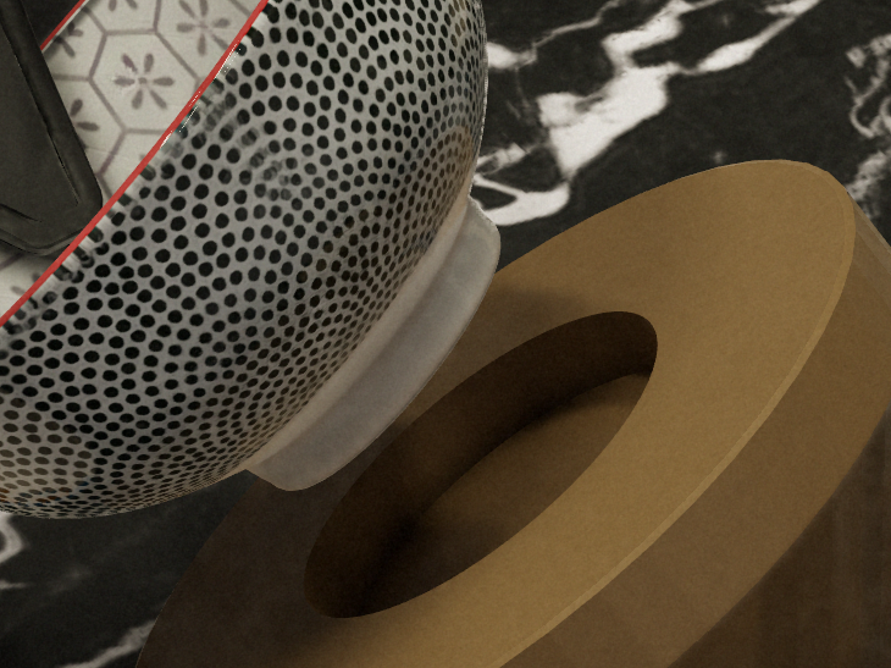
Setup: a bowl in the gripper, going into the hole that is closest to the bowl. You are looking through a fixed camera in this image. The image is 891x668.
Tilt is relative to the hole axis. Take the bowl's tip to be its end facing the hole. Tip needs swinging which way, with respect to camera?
Away from the camera.
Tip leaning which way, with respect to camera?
Toward the camera.
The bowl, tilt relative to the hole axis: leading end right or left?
Right
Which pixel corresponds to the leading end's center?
(390, 359)
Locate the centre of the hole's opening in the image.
(478, 462)
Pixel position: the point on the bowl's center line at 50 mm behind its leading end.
(124, 140)
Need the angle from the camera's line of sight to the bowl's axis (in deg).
75 degrees
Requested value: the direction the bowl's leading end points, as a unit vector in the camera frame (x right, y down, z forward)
[0.74, 0.61, 0.27]
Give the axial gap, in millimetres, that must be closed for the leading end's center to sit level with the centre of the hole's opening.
20.6 mm
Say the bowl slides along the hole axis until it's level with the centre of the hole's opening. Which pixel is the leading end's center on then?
(477, 463)
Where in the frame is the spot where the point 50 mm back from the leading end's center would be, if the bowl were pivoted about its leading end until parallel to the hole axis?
(173, 97)
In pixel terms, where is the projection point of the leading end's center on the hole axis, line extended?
(391, 357)
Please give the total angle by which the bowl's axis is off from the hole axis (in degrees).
11 degrees
